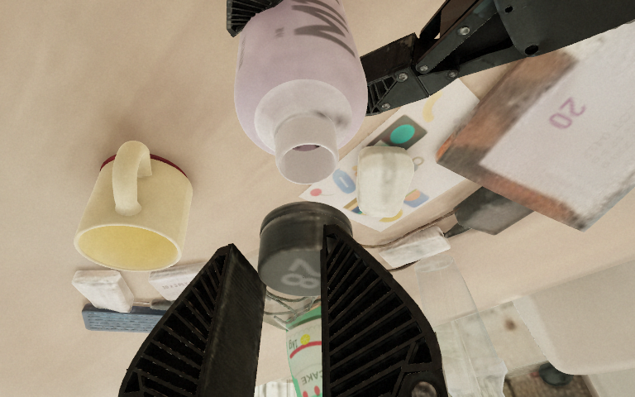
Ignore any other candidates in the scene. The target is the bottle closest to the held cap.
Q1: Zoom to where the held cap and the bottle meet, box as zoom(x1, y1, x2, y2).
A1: zoom(210, 130, 410, 330)
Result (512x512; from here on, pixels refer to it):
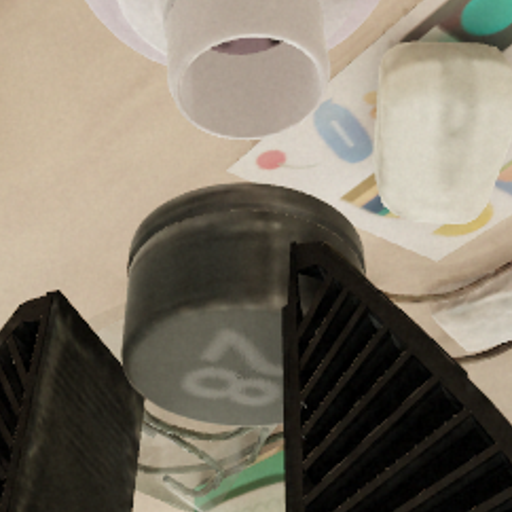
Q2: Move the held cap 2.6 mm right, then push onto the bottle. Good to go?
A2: Not yet. Tilt the held cap's rear end 4 degrees right and 4 degrees away from the camera, pivoting on its leading end. Then make that move, and push it straight on.
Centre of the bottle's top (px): (250, 89)
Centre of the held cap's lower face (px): (247, 257)
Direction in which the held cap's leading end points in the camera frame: [-0.01, -0.74, 0.67]
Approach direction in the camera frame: [-0.09, -0.78, 0.62]
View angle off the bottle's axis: 46 degrees
